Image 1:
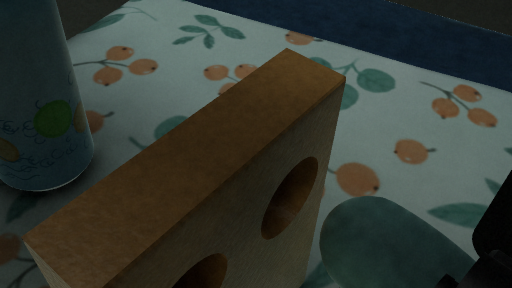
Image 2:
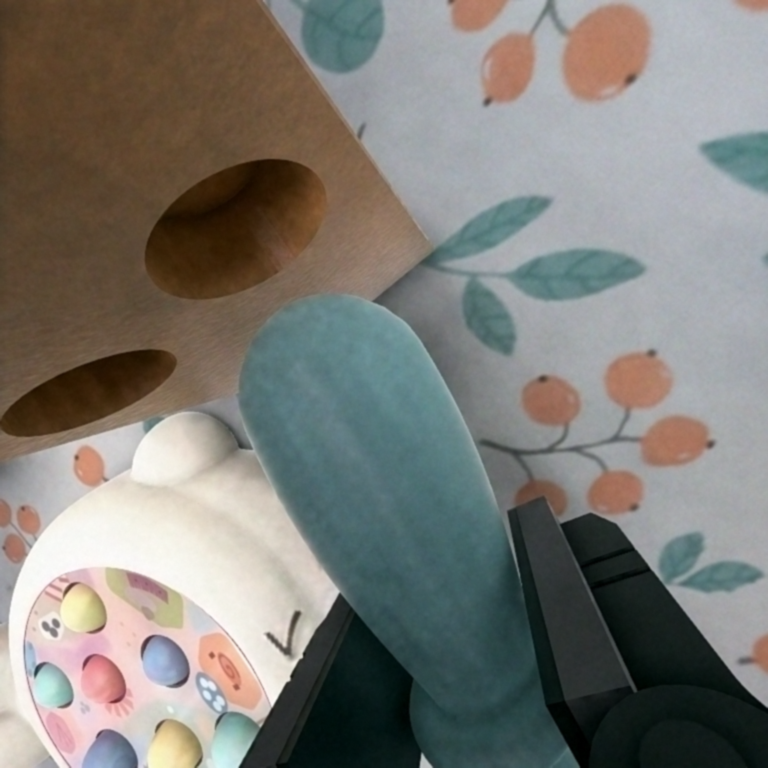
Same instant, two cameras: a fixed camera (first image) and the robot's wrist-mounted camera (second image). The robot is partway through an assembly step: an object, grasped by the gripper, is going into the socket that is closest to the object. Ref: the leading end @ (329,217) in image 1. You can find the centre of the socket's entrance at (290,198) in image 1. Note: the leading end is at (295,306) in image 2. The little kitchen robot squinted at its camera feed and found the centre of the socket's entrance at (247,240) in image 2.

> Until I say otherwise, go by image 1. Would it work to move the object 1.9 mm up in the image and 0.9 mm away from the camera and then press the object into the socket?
Not yet. That move goes the wrong way. Swing the object's tail end 3 deg up in the image and 6 deg away from the camera, pivoting on its leading end. Move the object 1.9 mm down in the image and 0.9 mm away from the camera. Then push it straight in.
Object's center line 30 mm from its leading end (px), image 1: (409,275)
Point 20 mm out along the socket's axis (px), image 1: (340,231)
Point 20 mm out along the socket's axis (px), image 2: (314,335)
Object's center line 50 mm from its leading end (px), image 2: (440,580)
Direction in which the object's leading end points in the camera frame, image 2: [-0.47, -0.88, 0.04]
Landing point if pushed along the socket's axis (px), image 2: (244,234)
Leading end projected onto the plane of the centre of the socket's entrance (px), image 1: (293,193)
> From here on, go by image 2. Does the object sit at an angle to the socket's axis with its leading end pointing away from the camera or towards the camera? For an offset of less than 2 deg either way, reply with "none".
none
